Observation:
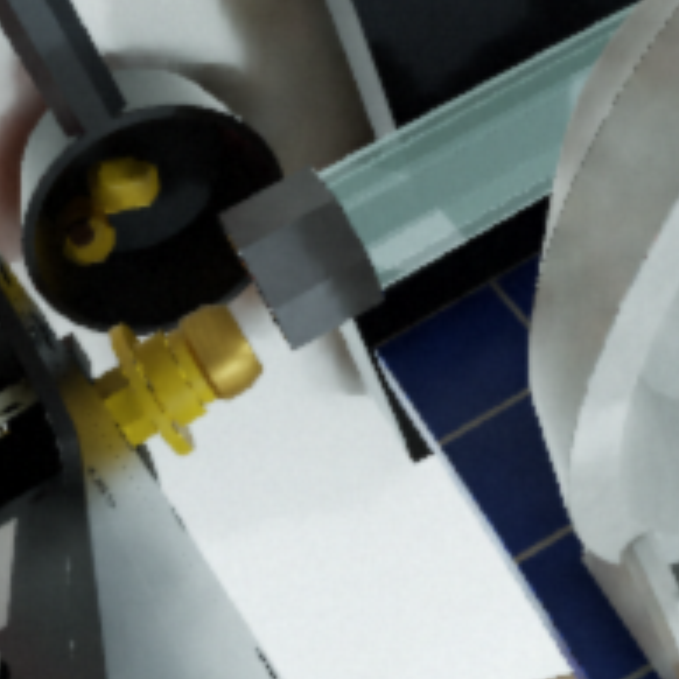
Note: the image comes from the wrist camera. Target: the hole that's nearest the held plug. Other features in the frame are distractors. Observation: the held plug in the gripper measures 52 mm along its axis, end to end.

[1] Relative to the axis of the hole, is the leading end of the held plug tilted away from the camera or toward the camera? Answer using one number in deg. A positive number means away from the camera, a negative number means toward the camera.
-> 0.8
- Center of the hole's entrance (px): (255, 284)
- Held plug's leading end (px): (245, 336)
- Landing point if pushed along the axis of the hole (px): (274, 320)
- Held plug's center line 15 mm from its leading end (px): (177, 375)
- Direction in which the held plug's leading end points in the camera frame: [0.87, -0.50, -0.02]
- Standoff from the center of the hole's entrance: 6.4 mm
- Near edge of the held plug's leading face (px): (245, 337)
